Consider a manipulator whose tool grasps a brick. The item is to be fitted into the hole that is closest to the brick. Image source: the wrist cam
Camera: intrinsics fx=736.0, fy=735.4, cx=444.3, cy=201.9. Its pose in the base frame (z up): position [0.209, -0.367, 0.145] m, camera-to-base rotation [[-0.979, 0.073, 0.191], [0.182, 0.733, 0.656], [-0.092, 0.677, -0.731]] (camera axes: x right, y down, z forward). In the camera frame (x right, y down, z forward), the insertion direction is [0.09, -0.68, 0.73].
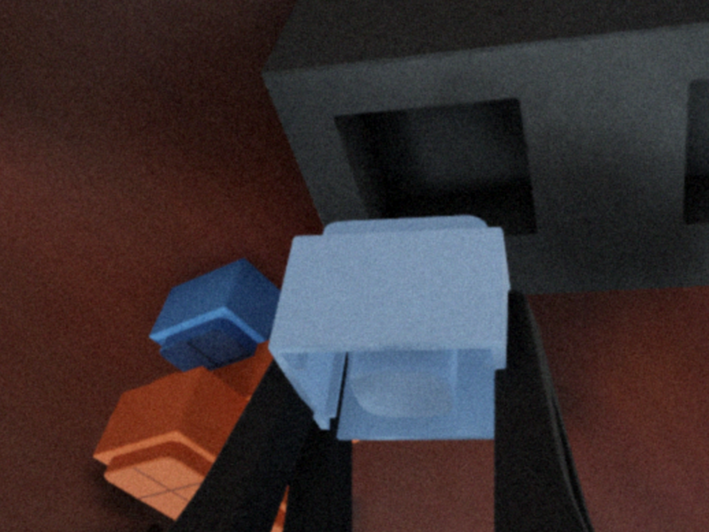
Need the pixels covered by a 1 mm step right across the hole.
5.2
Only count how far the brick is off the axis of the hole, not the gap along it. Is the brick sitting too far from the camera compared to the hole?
No
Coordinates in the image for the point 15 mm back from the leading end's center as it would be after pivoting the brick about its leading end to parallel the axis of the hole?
(404, 336)
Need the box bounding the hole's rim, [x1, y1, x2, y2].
[332, 97, 538, 244]
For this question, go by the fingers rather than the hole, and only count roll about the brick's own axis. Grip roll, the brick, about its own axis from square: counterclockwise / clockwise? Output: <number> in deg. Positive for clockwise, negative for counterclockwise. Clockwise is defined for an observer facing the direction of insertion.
6.7
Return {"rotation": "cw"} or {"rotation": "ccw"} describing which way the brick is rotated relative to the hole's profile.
{"rotation": "cw"}
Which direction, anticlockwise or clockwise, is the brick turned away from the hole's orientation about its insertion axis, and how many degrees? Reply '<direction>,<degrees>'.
clockwise,2.9
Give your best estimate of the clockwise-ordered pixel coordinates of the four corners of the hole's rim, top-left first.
(332, 116), (518, 97), (538, 234), (377, 244)
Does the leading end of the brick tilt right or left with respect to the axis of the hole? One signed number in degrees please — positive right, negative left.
-3.1
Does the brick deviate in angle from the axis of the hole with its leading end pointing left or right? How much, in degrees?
left, 3.1°
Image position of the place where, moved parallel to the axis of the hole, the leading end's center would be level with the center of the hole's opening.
(430, 173)
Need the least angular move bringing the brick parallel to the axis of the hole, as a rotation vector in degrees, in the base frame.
[8, 1, 0]
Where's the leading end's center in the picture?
(415, 265)
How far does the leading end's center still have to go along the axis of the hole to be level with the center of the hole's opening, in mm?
23.9 mm
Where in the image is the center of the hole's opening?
(441, 178)
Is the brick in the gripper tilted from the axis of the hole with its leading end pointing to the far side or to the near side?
near side
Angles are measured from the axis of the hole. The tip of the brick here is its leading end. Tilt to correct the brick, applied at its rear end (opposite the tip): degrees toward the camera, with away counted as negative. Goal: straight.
6.9°
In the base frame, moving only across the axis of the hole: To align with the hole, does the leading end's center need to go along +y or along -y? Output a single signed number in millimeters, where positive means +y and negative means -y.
1.4
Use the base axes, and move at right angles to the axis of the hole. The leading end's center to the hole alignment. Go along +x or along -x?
-x
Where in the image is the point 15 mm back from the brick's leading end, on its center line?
(408, 343)
